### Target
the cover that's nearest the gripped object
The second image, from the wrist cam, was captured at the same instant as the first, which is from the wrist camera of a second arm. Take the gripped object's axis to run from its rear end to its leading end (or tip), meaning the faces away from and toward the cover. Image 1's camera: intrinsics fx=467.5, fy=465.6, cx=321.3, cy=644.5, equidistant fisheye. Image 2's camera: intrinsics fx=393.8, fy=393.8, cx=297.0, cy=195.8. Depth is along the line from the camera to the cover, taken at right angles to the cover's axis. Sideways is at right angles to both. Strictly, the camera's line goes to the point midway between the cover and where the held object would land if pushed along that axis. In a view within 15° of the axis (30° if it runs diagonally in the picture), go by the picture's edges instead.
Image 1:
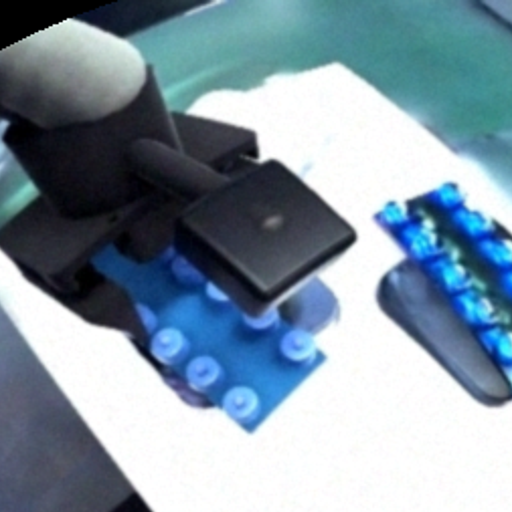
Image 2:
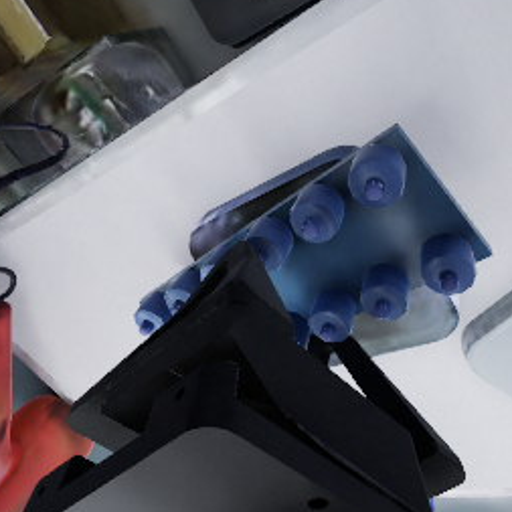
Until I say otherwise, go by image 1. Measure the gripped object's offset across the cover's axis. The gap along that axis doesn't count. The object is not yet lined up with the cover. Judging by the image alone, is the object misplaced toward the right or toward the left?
Toward the left
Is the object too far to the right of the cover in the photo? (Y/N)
N
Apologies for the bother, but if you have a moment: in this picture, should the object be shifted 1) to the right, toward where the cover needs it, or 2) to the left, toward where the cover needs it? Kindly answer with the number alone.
1
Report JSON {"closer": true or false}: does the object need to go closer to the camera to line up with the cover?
{"closer": false}
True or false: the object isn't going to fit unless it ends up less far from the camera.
False
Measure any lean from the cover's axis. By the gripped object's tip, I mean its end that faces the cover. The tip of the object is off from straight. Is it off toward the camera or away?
away
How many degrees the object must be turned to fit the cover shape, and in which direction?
8° clockwise
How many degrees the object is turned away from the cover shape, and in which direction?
8° counterclockwise
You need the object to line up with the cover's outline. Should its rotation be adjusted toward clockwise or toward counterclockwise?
It should be adjusted toward clockwise.
